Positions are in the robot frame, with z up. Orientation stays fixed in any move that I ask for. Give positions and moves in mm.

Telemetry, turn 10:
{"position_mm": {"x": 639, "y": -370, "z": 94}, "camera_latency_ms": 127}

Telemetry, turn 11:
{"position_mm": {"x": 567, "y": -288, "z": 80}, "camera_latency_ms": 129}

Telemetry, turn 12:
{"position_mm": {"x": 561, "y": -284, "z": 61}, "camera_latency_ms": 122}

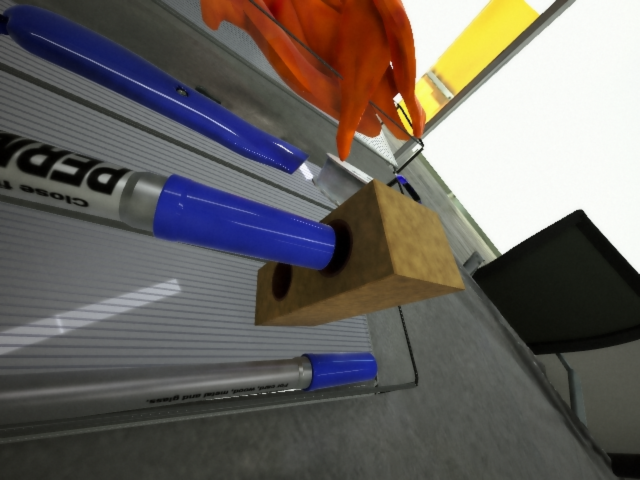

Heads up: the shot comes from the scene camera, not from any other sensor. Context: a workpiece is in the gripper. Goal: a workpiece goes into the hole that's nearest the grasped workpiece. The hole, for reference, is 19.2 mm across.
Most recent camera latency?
122 ms

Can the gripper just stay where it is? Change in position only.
{"x": 0, "y": 0, "z": 0}

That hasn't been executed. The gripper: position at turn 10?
{"x": 639, "y": -370, "z": 94}
